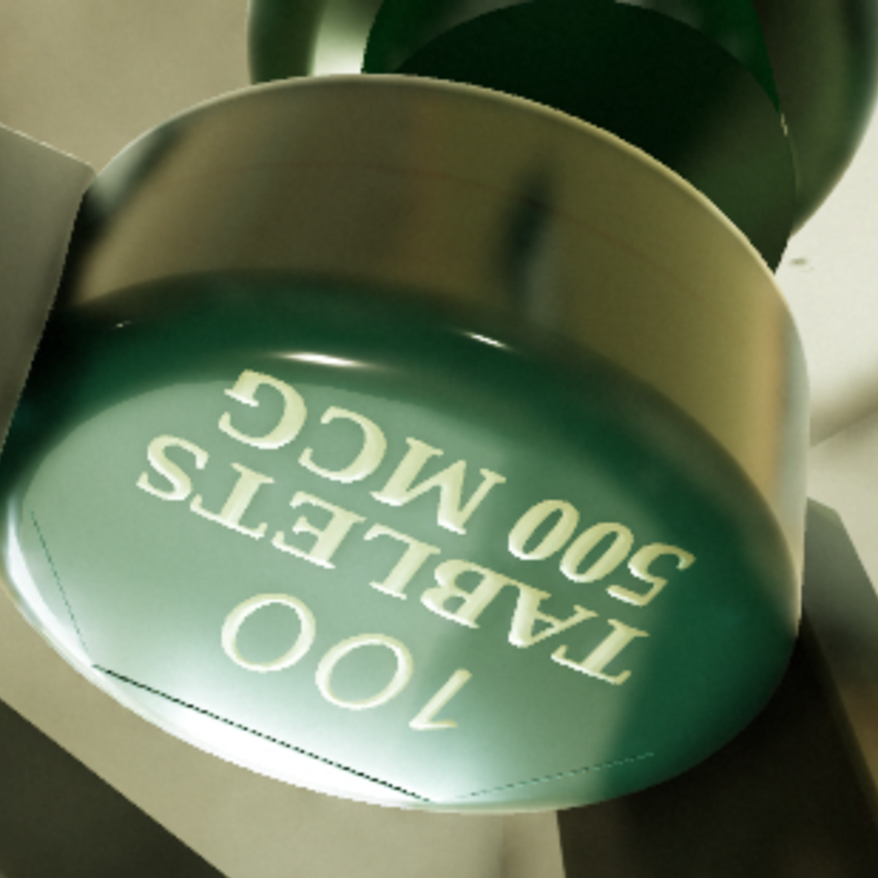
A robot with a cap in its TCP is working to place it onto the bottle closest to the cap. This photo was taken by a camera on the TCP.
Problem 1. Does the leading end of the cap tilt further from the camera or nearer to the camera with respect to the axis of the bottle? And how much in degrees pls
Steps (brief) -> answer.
If it were straight, the cap would be seen about 35° from end-on
It's seen about 48° from end-on
Its tail end leans 48 - 35 = 13° further from the camera, so its leading end points nearer to the camera
Answer: 13° nearer

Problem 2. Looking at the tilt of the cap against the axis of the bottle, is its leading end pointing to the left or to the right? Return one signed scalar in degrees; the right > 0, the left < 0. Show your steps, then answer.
Leading end at [417, 373]
10 mm back along its center line: [376, 521]
If it were straight, that would be at [404, 492]
The difference has a component of 28.4 px to the left
At about 20.82 px/mm, that's 28.4 / 20.82 = 1.4 mm
Its tail end leans asin(1.4 / 10) = 8° that way, so its leading end points to the right
Answer: 8

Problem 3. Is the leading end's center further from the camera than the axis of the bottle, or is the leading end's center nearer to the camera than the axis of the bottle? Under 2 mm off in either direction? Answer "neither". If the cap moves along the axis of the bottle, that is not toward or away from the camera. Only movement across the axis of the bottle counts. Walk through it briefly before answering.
Leading end at [417, 373], bottle at [561, 212]
Gap along the axis ≈ 30.7 mm
Pushed straight on, it lands at [444, 110]
Its miss has a component of 99.8 px nearer to the camera
Scale that way ≈ 13.38 px/mm
Offset = 99.8 / 13.38 = 7.5 mm
Answer: nearer

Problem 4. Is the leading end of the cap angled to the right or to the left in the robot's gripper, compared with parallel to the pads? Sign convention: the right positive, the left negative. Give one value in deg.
2
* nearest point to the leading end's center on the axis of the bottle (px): [564, 491]
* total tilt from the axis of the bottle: 15°
